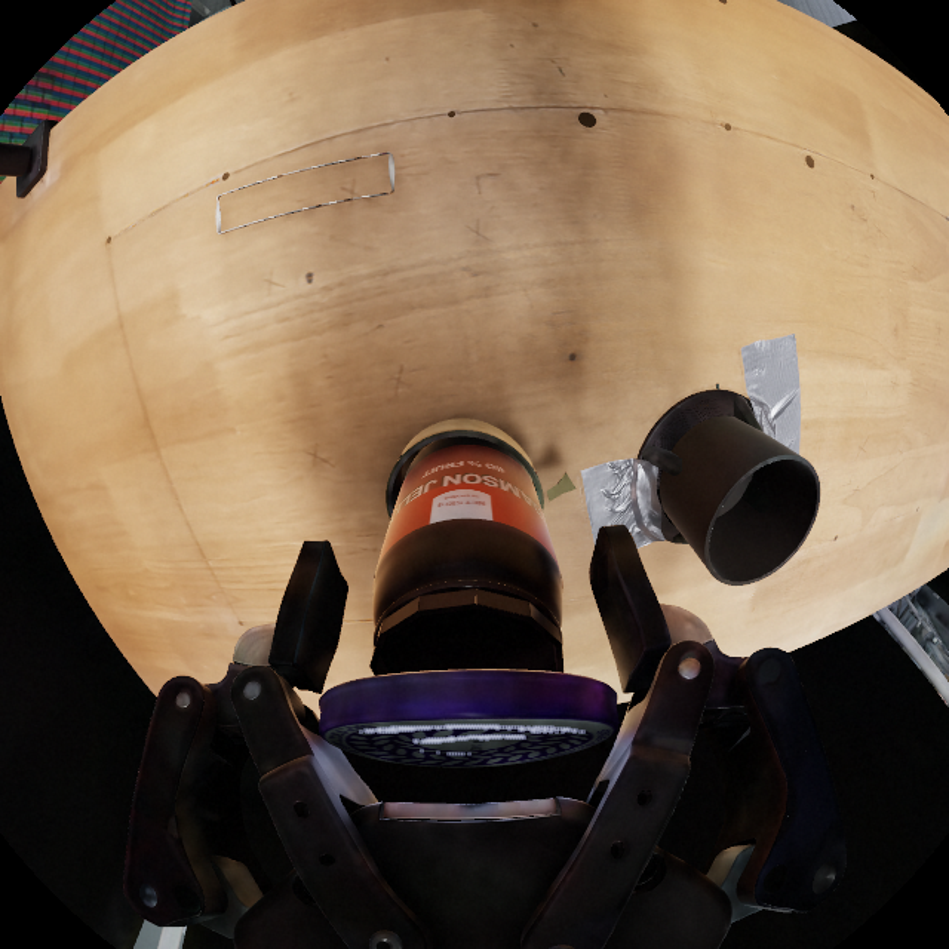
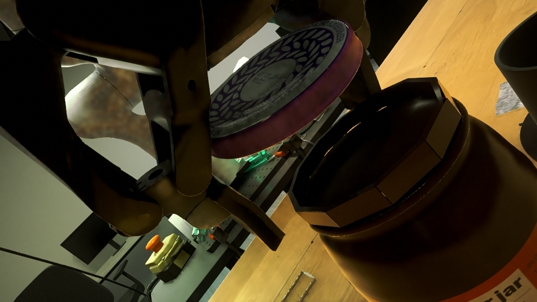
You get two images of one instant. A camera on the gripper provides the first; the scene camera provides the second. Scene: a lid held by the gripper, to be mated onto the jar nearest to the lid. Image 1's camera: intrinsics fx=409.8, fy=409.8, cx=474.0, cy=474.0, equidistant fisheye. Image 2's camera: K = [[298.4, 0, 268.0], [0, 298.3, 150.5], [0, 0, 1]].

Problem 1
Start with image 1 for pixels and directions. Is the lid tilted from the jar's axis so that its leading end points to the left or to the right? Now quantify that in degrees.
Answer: 1 degree left

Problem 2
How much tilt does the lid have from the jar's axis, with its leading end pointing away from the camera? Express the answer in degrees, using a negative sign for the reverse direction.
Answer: -18

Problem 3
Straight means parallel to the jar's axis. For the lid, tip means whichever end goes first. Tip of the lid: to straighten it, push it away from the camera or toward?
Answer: Away

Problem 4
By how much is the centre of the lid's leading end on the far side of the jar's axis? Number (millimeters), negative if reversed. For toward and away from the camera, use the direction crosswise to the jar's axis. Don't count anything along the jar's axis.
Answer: -19.0

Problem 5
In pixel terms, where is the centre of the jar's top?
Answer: (468, 675)

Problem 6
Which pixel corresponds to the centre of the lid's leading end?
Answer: (468, 718)

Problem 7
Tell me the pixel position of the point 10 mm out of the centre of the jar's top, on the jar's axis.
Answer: (468, 700)

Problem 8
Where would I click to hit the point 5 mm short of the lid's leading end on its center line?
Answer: (469, 738)

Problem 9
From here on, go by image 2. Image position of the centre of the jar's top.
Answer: (354, 140)

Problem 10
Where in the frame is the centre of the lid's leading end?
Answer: (276, 92)

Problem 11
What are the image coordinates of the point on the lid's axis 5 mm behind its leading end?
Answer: (269, 81)

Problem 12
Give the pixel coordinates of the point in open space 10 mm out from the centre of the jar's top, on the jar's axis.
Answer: (334, 119)

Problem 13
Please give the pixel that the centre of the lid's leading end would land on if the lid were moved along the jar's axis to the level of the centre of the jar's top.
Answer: (325, 143)

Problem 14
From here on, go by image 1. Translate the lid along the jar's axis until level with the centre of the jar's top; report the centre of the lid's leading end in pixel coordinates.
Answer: (468, 633)

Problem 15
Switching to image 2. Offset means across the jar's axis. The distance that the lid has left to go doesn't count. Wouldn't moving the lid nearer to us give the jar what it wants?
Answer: Yes

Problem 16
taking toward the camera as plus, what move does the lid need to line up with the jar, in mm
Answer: +17.2 mm

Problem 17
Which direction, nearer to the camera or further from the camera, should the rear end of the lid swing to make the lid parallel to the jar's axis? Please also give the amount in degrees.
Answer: 16 degrees further

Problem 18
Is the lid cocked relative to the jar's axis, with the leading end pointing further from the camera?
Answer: Yes
